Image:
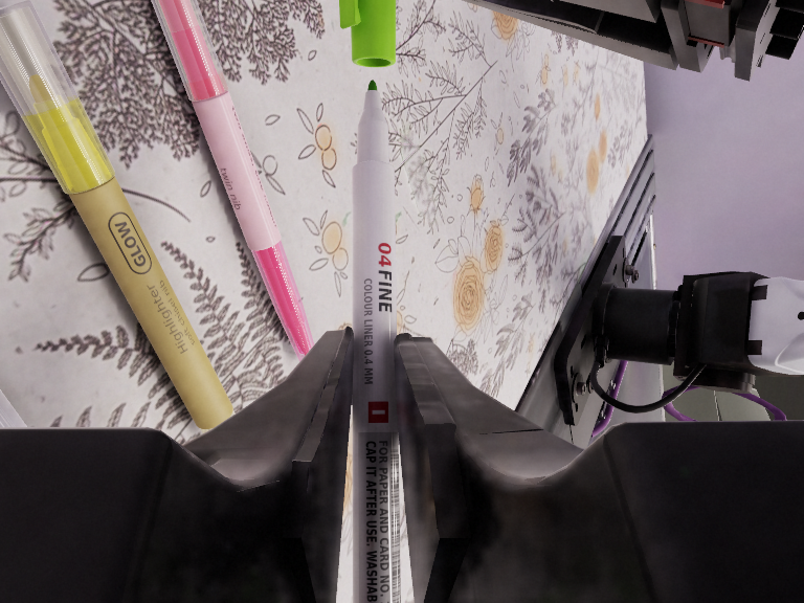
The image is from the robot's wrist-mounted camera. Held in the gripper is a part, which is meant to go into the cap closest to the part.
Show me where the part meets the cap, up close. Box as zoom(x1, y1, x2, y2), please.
zoom(300, 30, 470, 200)
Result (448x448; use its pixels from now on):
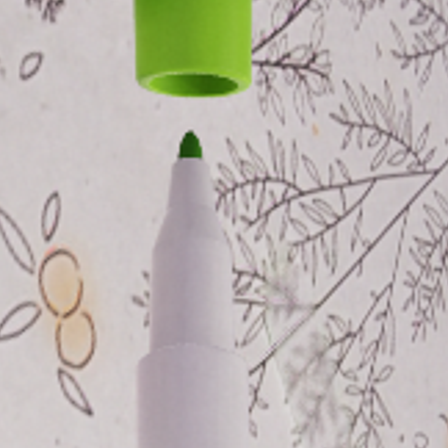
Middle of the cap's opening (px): (193, 83)
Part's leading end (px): (190, 131)
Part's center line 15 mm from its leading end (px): (191, 279)
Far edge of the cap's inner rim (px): (193, 93)
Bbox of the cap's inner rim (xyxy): [150, 73, 237, 93]
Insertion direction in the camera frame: [0.00, -0.99, -0.13]
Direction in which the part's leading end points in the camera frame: [-0.02, -0.98, 0.20]
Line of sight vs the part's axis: 60°
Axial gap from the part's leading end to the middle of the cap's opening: 5.2 mm
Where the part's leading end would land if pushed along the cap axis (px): (189, 74)
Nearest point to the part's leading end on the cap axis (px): (194, 139)

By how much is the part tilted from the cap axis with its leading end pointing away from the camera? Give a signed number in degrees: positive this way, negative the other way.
19

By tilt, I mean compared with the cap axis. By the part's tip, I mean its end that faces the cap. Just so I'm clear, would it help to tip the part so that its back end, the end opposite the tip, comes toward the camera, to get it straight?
No

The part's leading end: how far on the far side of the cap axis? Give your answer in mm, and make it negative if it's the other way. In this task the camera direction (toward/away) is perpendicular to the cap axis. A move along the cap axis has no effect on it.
-3.8

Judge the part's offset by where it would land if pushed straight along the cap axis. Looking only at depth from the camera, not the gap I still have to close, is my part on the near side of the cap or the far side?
It's on the near side.
